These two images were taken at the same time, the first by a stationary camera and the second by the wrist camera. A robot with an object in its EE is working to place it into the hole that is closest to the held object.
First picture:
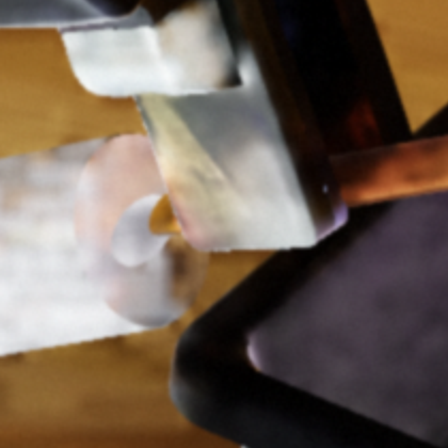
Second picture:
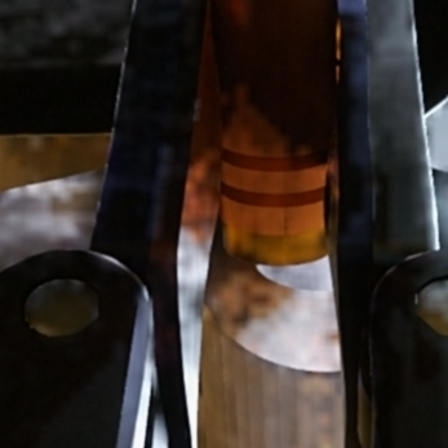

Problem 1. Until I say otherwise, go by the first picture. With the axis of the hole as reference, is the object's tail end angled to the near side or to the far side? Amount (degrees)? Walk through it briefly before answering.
If it were straight, the object would be seen about 47° from end-on
It's seen about 47° from end-on
Its tail end leans 47 - 47 = 0°
Final answer: 0°

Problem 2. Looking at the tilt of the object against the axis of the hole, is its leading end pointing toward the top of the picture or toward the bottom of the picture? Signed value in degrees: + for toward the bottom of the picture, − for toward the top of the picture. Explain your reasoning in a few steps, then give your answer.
Leading end at (171, 211)
30 mm back along its center line: (338, 181)
If it were straight, that would be at (337, 179)
The difference has a component of 2.8 px toward the bottom of the picture
At about 7.76 px/mm, that's 2.8 / 7.76 = 0.4 mm
Its tail end leans asin(0.4 / 30) = 1° that way, so its leading end points toward the top of the picture
Final answer: -1

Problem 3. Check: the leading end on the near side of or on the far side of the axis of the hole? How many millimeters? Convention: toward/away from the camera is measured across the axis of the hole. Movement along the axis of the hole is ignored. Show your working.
The first picture: leading end at (171, 211), hole at (142, 230)
The second picture: leading end at (279, 248), hole at (323, 259)
Let g be the gap along the axis, d the offset away from the first picture's camera, and s the offset downward in the first picture
s ≈ -1.8 mm
In the first picture it looks 4.2 mm out along the axis: 0.73 g + 0.69 d = 4.2
In the second picture it looks -4.3 mm across the axis (right is positive): -0.93 d + 0.36 s = -4.3
Solving: g = 2.0 mm, d = 3.9 mm
Final answer: far side, 3.9 mm
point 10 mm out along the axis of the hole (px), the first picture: (197, 220)
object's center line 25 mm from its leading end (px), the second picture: (274, 63)
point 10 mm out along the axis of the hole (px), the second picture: (322, 191)
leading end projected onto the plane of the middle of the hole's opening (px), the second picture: (280, 261)
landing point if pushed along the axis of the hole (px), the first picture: (160, 213)
